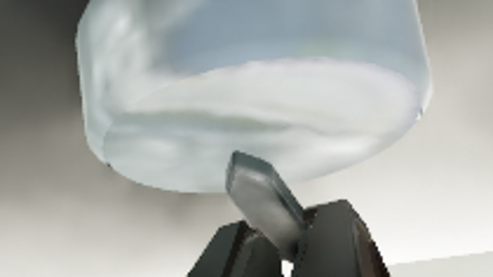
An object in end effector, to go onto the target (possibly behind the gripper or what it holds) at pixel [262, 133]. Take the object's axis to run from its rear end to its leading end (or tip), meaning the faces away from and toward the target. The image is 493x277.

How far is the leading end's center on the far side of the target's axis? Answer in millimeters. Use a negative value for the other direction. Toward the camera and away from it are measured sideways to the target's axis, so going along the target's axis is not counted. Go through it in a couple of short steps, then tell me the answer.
Leading end at (269, 202), target at (262, 133)
Gap along the axis ≈ 7.8 mm
Pushed straight on, it lands at (258, 133)
Its miss has a component of 1.4 px closer to the camera
Scale that way ≈ 3.75 px/mm
Offset = 1.4 / 3.75 = 0.4 mm
Answer: -0.4
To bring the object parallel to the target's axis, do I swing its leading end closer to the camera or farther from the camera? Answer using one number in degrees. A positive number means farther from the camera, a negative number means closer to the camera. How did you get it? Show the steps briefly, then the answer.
If it were straight, the object would be seen about 71° from end-on
It's seen about 56° from end-on
Its rear end leans 71 - 56 = 15° closer to the camera, so its leading end points farther from the camera
Answer: -15
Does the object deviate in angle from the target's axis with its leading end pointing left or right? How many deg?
Right, 8°
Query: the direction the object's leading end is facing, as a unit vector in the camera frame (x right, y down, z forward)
[0.01, -0.84, 0.55]
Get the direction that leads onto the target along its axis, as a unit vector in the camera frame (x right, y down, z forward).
[-0.14, -0.94, 0.32]
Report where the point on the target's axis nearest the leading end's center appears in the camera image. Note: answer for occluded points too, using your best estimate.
(273, 203)
